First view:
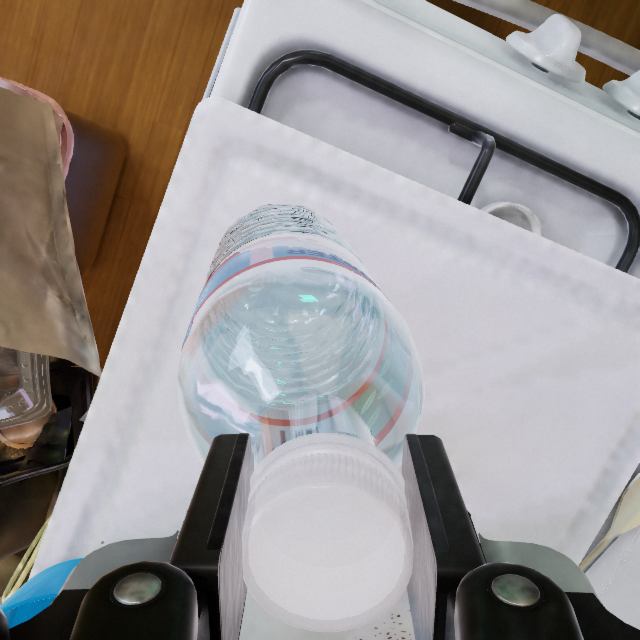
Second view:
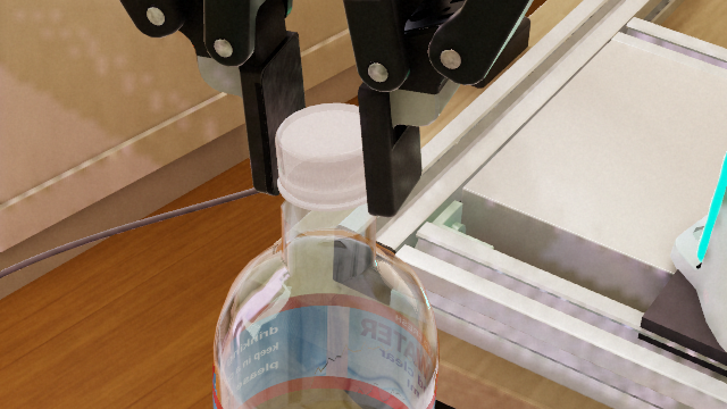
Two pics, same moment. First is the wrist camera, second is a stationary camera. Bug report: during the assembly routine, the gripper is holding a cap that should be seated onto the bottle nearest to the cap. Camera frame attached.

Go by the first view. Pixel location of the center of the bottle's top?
[320, 489]
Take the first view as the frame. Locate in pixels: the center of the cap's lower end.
[327, 507]
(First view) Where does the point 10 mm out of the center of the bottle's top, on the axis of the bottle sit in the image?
[326, 520]
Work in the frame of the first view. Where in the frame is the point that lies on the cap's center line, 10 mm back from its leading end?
[326, 542]
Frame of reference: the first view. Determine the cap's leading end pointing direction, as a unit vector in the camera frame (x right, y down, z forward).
[0.02, -0.27, 0.96]
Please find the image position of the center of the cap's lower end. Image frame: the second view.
[333, 179]
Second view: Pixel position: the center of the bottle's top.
[329, 208]
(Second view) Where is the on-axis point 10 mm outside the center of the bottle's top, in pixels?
[330, 177]
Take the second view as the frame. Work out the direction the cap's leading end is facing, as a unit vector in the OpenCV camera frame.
[0.07, 0.81, 0.58]
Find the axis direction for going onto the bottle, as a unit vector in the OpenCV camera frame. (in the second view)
[-0.03, 0.78, 0.62]
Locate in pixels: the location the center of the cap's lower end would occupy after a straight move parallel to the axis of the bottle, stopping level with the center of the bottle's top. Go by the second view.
[332, 205]
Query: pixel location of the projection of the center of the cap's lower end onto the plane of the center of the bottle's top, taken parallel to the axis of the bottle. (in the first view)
[321, 482]
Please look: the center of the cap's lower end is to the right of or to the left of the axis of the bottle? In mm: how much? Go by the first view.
0 mm
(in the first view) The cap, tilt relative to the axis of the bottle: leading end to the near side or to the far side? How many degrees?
1.8° to the far side
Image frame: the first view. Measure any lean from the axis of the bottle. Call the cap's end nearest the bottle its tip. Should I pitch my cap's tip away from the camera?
No.
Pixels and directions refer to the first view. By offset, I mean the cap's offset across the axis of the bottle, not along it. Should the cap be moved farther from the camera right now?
Yes
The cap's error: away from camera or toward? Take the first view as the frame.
Toward the camera.
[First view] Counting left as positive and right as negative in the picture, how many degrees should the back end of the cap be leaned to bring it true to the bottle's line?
-6.7°
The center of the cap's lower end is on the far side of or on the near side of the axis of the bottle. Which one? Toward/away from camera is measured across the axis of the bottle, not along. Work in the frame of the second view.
far side
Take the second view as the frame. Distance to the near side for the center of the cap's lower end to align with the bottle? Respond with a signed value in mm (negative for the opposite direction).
1
